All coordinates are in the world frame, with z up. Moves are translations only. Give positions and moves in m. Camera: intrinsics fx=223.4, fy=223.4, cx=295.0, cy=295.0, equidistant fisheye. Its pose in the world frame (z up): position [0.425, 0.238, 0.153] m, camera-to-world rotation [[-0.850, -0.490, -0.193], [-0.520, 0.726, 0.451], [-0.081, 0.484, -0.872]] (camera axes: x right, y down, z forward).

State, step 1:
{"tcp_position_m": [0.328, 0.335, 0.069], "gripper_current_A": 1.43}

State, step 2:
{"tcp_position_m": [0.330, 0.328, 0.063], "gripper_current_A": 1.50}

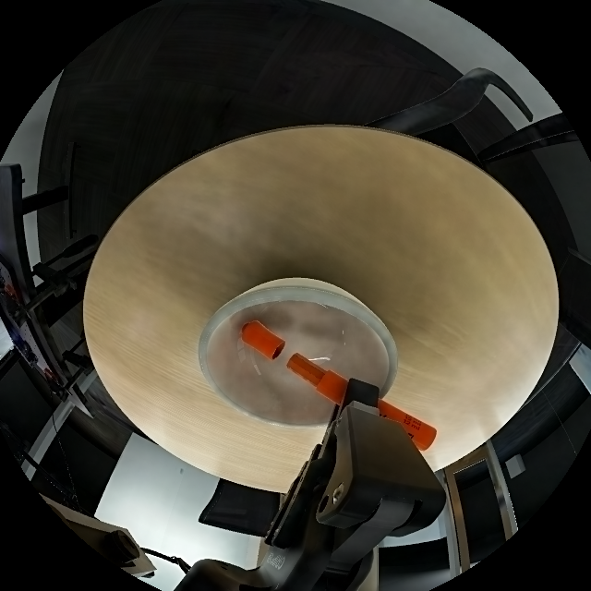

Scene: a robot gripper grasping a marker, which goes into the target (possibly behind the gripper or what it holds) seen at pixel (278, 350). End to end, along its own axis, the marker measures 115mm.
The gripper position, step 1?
[0.328, 0.335, 0.069]
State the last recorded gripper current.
1.50 A
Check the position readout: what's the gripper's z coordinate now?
0.063 m
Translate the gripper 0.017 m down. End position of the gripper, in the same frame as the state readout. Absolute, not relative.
[0.330, 0.328, 0.046]
